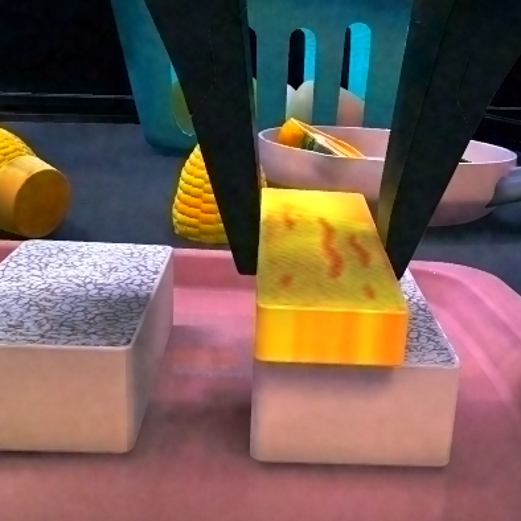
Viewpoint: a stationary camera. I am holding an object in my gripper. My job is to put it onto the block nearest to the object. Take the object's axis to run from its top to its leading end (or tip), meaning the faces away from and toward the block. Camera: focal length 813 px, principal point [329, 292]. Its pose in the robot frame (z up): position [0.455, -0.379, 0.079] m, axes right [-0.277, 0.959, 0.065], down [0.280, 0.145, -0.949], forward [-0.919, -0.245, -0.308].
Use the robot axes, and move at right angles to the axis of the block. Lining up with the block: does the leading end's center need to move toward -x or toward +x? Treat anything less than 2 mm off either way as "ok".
-x
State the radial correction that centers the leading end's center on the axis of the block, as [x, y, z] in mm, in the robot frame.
[-4.3, 5.1, 0.0]
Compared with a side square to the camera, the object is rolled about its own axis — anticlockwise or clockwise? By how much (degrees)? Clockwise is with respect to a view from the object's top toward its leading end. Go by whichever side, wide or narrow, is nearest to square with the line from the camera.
anticlockwise, 5°
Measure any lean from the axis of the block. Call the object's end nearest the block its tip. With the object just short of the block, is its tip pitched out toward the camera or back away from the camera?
Back away from the camera
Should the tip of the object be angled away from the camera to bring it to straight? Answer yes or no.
no
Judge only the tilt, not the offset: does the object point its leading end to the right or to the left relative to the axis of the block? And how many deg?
left, 1°
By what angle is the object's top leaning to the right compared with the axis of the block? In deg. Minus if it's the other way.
1
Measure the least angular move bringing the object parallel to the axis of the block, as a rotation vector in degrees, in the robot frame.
[2, -3, 0]
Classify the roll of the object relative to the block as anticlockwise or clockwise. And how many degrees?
anticlockwise, 1°
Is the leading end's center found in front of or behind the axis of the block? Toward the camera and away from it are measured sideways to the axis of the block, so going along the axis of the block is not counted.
in front
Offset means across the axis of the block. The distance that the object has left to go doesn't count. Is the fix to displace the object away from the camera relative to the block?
Yes
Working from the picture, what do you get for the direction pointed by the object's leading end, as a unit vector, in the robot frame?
[-0.05, -0.03, -1.00]
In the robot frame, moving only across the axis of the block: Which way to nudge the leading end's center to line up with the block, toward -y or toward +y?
+y
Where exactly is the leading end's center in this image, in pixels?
[317, 285]
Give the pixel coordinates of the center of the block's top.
[345, 297]
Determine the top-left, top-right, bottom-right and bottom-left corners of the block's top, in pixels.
[261, 250], [407, 257], [466, 365], [251, 356]
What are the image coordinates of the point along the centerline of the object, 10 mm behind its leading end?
[321, 239]
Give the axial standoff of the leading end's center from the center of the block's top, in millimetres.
3.1 mm
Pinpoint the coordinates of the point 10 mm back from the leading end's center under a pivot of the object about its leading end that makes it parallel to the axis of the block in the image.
[320, 239]
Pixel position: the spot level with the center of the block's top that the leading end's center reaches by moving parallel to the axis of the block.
[316, 299]
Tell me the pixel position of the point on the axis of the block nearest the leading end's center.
[346, 283]
